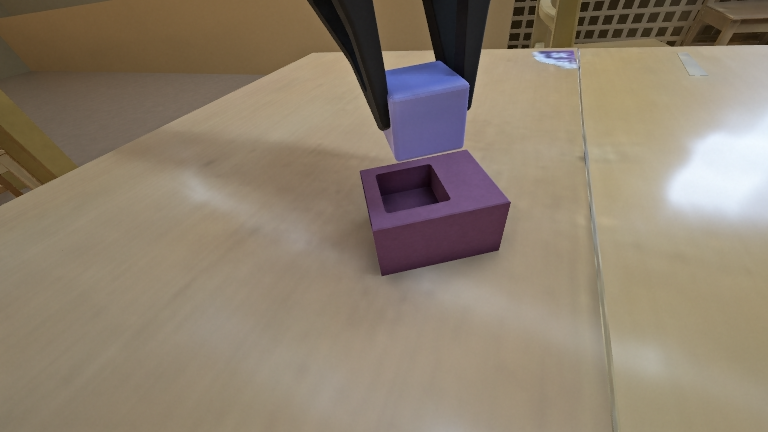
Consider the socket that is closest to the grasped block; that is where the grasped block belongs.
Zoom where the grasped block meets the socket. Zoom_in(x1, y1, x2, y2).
zoom_in(300, 10, 560, 270)
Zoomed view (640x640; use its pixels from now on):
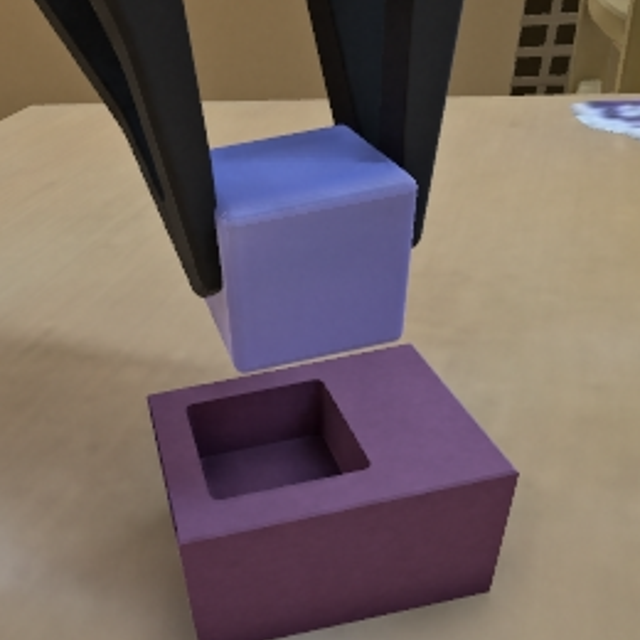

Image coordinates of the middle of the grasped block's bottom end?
(295, 318)

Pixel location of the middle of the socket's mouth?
(271, 434)

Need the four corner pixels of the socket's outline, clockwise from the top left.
(184, 405), (321, 378), (373, 467), (211, 501)

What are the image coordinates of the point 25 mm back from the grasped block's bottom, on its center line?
(291, 170)

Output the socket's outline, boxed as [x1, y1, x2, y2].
[184, 378, 373, 501]

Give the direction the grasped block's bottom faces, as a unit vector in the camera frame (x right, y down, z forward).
[0.11, 0.71, 0.69]

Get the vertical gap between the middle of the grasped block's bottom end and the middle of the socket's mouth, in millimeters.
27.2 mm

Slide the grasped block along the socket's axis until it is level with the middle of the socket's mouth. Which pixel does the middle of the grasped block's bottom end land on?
(298, 439)

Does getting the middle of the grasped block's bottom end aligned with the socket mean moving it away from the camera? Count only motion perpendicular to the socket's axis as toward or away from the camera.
Yes

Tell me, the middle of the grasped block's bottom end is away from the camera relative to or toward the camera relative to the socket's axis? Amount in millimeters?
Toward, 2.5 mm

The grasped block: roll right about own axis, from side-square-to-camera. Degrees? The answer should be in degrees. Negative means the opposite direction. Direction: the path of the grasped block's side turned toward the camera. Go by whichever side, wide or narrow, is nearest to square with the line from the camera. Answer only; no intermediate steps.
16

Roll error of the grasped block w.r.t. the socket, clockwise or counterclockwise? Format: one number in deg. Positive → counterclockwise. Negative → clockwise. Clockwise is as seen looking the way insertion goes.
1

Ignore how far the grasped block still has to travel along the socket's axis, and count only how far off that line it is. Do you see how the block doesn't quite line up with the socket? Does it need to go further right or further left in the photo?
It needs to go further left.

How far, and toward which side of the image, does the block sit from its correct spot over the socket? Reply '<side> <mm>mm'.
right 5.6mm

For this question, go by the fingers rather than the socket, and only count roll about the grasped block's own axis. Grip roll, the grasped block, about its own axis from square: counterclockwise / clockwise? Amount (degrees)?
0 degrees

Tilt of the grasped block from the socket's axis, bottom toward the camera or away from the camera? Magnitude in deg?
Away, 1 degree
